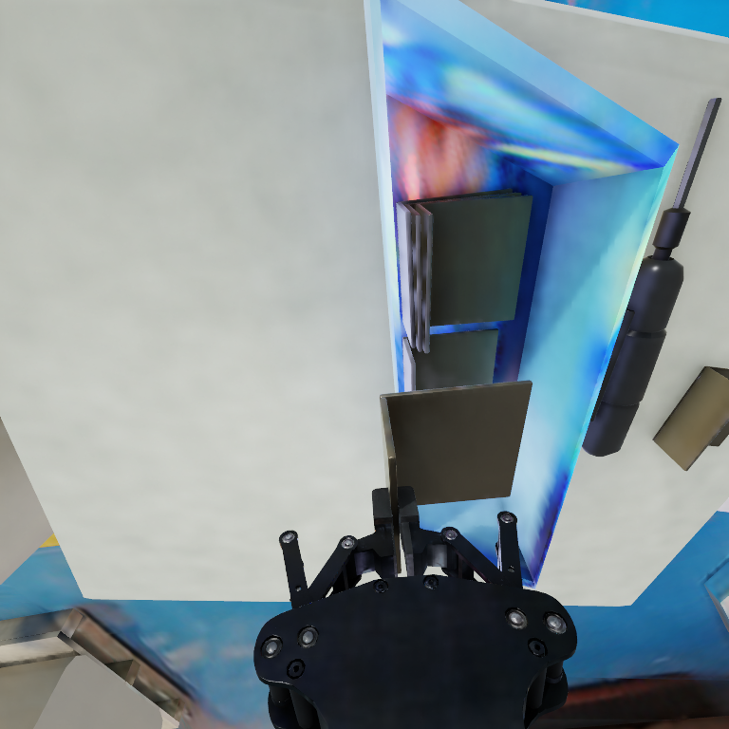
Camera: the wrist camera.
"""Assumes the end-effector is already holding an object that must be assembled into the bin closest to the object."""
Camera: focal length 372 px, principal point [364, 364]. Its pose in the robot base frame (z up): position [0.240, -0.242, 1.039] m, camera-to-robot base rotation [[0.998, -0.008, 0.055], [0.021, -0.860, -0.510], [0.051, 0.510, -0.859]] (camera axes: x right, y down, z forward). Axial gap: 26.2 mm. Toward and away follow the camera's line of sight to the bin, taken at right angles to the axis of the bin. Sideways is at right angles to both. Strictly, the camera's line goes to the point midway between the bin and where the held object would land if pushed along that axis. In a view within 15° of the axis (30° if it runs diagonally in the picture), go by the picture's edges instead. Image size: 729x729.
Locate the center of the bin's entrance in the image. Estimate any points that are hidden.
[503, 411]
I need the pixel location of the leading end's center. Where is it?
[451, 448]
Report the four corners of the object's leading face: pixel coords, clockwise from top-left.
[379, 393], [531, 378], [508, 493], [387, 504]
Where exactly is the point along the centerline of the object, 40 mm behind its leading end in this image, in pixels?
[474, 517]
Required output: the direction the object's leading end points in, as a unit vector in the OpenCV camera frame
[-0.05, -0.53, 0.84]
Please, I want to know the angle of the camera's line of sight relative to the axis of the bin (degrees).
44°
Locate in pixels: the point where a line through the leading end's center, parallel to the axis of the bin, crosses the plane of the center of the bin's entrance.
[439, 416]
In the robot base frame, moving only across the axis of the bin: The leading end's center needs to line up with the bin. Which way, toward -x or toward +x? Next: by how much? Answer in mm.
+x, 37 mm
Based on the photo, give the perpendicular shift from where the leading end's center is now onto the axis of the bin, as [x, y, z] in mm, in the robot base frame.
[36.7, 2.9, 0.0]
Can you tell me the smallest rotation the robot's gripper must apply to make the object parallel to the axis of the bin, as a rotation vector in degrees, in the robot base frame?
[-2, 0, 0]
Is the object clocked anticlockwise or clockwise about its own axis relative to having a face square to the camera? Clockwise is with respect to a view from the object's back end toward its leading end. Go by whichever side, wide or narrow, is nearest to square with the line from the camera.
Clockwise
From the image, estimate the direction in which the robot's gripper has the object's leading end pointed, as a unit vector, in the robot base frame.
[0.00, 0.03, -1.00]
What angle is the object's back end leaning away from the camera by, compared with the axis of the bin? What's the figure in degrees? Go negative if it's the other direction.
1
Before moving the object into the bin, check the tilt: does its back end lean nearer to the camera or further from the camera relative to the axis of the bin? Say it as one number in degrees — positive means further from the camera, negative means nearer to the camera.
1
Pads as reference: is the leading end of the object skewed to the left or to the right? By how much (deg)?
0°
